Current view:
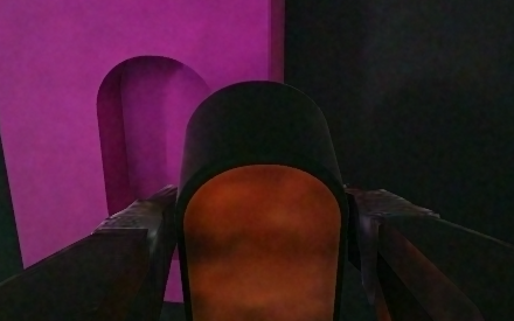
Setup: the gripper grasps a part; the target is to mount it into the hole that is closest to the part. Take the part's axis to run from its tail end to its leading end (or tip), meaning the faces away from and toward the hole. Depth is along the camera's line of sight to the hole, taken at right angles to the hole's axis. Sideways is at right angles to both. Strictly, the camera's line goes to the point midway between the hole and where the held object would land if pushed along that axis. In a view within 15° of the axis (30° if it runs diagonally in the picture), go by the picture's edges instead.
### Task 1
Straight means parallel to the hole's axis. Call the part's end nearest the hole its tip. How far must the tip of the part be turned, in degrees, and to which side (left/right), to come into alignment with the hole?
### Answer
14 degrees, right

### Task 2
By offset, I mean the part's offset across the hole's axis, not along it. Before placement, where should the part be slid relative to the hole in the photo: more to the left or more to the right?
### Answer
It should be slid more to the left.

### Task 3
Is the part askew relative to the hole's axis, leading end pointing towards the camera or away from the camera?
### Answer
Towards

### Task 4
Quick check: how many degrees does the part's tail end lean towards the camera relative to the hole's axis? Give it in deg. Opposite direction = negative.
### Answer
-5

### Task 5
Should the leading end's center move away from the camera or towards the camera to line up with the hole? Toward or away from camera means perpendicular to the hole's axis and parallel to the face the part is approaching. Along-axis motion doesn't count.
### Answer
Away

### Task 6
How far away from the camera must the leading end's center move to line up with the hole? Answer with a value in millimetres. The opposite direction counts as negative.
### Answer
+18.2
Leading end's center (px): (257, 189)
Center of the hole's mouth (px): (160, 164)
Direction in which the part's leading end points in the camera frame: [-0.04, -0.52, 0.85]
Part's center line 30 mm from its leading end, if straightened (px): (237, 250)
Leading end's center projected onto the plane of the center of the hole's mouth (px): (267, 161)
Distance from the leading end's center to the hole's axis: 33.8 mm
